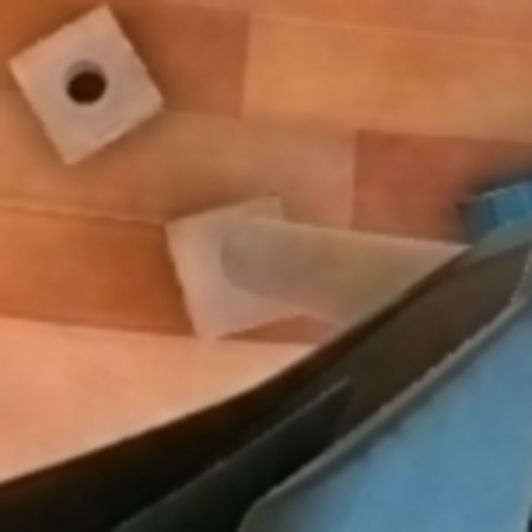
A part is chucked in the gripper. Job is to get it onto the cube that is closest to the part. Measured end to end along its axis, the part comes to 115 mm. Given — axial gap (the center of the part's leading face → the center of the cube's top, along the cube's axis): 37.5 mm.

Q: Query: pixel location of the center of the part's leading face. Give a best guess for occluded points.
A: (255, 256)
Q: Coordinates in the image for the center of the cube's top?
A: (237, 267)
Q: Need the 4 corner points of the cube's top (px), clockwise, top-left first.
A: (161, 223), (277, 192), (313, 310), (197, 343)
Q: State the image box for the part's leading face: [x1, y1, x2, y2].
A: [219, 218, 291, 295]
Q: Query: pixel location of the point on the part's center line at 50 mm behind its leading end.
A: (384, 280)
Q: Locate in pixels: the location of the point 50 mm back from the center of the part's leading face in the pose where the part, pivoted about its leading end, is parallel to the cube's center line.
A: (291, 256)
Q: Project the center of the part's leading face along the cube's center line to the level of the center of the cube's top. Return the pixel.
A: (238, 257)
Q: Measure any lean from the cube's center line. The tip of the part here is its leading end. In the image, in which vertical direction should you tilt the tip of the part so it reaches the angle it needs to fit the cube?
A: Down
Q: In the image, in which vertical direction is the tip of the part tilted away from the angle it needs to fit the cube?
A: Up
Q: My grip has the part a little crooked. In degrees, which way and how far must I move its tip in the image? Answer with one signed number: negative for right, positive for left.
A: -17°
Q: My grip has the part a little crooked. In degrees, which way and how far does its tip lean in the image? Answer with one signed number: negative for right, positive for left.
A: 17°
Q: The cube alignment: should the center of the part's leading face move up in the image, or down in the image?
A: Down
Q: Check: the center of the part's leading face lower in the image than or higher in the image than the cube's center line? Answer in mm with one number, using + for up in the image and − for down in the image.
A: +2.6
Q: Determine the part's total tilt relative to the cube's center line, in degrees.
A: 17 deg
